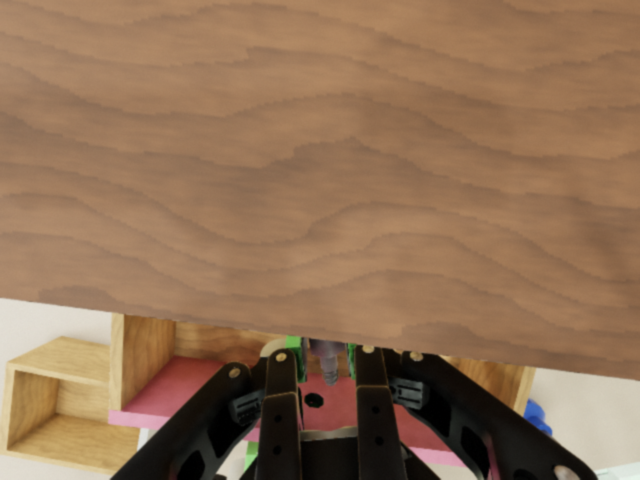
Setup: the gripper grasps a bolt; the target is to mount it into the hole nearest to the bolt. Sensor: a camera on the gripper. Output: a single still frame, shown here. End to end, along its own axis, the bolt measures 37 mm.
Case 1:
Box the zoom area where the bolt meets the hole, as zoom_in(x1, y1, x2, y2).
zoom_in(280, 330, 390, 440)
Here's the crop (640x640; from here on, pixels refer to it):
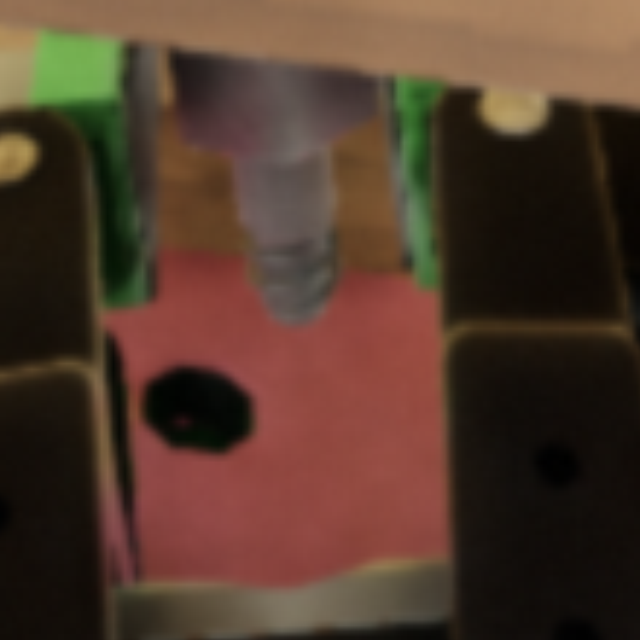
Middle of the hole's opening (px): (198, 401)
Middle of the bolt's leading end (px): (298, 310)
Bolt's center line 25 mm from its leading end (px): (273, 85)
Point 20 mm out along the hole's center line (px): (226, 220)
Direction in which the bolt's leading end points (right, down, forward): [0.11, 0.98, 0.16]
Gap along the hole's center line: 9 mm
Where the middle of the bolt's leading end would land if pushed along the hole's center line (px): (285, 389)
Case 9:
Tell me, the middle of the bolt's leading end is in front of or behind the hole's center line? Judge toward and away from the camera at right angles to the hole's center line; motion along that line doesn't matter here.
Behind
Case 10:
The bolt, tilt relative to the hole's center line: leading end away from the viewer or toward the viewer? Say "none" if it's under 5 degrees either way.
none
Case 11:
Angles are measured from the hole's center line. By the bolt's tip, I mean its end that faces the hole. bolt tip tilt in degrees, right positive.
13.8
